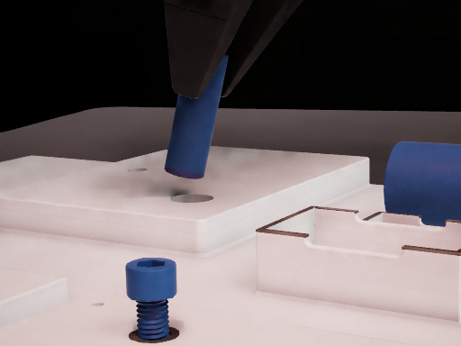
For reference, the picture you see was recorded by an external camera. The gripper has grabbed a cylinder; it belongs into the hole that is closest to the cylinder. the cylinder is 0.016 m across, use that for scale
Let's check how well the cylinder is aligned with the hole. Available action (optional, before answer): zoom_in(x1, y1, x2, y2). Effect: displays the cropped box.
zoom_in(120, 100, 280, 260)
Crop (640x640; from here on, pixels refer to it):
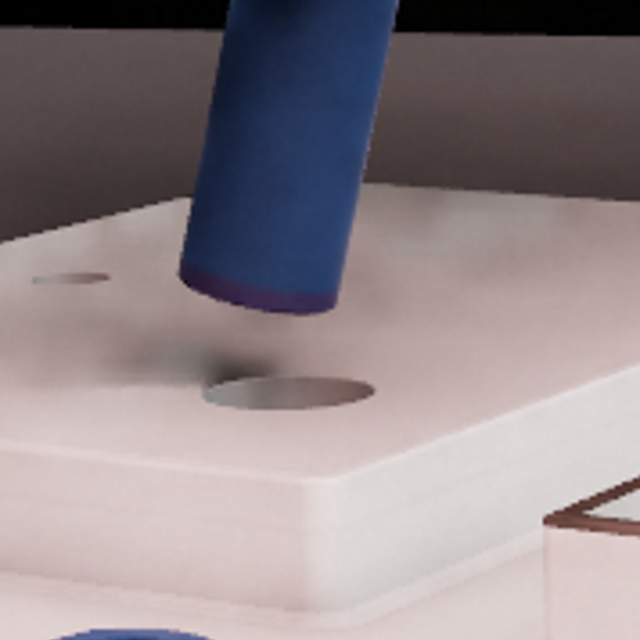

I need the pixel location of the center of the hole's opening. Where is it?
(288, 391)

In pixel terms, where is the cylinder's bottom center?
(256, 293)

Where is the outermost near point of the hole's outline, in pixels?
(289, 409)

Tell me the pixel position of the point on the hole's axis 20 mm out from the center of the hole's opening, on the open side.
(282, 190)

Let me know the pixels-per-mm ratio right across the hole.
10.2

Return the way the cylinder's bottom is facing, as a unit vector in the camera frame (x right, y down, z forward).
[-0.20, 0.96, 0.21]

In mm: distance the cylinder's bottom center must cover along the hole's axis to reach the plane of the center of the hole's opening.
9 mm

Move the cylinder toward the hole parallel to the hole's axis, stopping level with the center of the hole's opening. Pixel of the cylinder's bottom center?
(259, 383)

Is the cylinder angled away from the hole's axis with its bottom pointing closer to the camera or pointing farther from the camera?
Farther

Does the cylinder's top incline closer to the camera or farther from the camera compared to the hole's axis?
Closer

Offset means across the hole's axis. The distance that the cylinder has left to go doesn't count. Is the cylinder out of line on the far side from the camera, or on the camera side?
On the far side from the camera, 5 mm.

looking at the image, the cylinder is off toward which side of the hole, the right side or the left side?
the left side

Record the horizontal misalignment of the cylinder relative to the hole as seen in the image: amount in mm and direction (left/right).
3 mm left

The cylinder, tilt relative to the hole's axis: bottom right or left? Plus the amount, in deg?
Left, 13°
